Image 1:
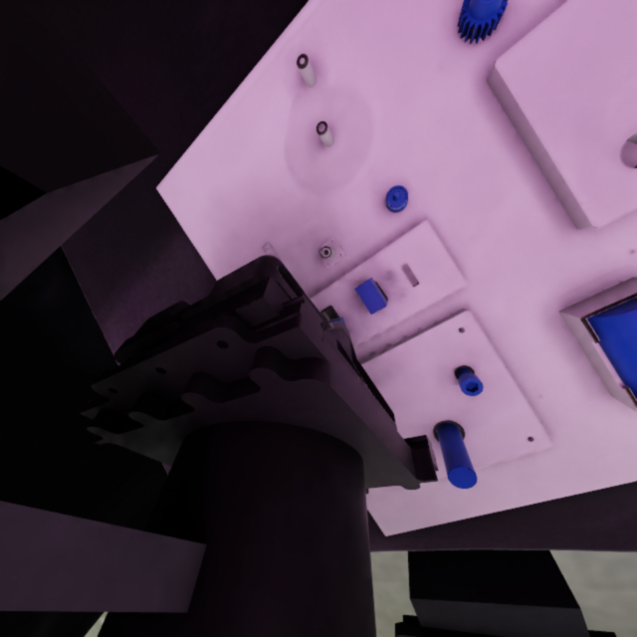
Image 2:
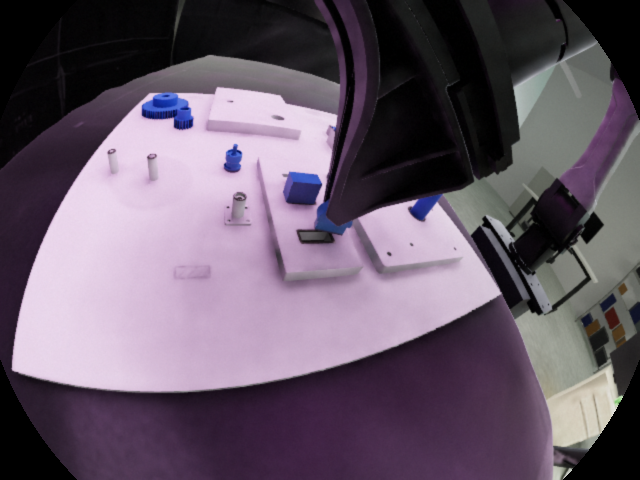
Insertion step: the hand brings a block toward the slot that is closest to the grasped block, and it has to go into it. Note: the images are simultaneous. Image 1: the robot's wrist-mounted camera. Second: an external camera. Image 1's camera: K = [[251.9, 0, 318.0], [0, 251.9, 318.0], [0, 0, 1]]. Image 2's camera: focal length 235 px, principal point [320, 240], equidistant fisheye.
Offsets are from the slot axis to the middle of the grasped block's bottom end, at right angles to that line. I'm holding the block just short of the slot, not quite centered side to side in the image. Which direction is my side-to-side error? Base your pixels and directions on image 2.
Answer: Rightward.

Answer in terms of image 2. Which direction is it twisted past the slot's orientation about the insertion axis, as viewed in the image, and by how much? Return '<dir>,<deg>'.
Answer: clockwise,15

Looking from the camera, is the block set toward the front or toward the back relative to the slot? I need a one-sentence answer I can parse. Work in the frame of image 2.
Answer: It is set toward the back.

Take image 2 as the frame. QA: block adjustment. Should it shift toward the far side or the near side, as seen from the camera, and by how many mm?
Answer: Near side, 7.9 mm
